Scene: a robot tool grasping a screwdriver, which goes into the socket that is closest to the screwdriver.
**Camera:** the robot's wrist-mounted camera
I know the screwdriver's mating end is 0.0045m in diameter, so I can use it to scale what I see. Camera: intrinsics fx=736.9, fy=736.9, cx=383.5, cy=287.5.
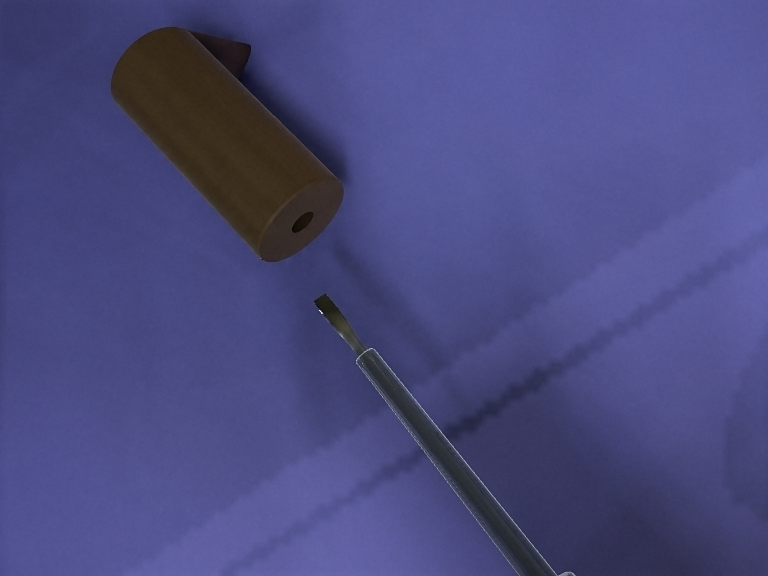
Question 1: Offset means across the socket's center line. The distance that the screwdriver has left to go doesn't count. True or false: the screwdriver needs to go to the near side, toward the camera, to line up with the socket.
False

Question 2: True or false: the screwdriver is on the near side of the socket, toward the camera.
True

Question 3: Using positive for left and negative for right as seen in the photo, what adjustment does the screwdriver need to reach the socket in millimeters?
-7.9 mm

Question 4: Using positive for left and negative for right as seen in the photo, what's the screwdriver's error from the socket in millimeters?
+7.9 mm

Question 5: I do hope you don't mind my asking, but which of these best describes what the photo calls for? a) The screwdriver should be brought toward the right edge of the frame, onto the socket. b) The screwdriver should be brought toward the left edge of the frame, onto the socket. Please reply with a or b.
a

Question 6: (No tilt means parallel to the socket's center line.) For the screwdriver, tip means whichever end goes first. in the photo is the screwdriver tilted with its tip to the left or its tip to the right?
right

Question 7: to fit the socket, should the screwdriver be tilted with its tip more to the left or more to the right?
left
